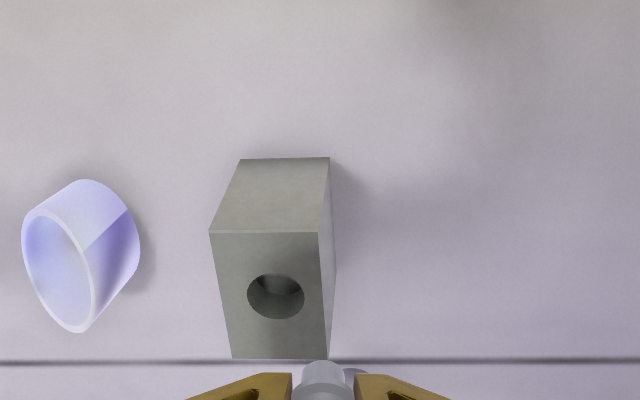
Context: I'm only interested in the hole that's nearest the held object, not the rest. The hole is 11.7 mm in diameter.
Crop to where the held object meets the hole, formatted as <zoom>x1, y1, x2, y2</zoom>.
<zoom>150, 80, 470, 400</zoom>
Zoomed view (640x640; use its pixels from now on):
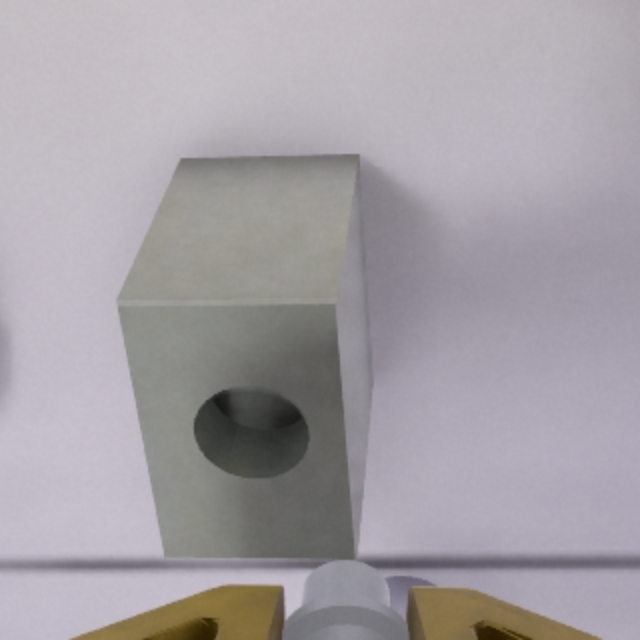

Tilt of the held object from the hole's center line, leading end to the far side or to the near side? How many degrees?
far side, 4 degrees

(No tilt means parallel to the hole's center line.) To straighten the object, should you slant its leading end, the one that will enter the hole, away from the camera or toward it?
toward

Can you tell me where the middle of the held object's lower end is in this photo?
[345, 593]

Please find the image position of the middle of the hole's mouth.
[251, 434]

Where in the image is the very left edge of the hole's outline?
[193, 424]

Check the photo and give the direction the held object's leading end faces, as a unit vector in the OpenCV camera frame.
[0.01, -0.44, 0.90]

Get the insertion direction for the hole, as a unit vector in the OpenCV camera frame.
[0.08, -0.50, 0.86]

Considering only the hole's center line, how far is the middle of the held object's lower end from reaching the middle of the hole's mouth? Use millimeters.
20 mm

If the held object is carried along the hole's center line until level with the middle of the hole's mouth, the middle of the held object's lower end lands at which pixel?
[360, 441]

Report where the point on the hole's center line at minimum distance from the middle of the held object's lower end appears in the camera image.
[217, 584]
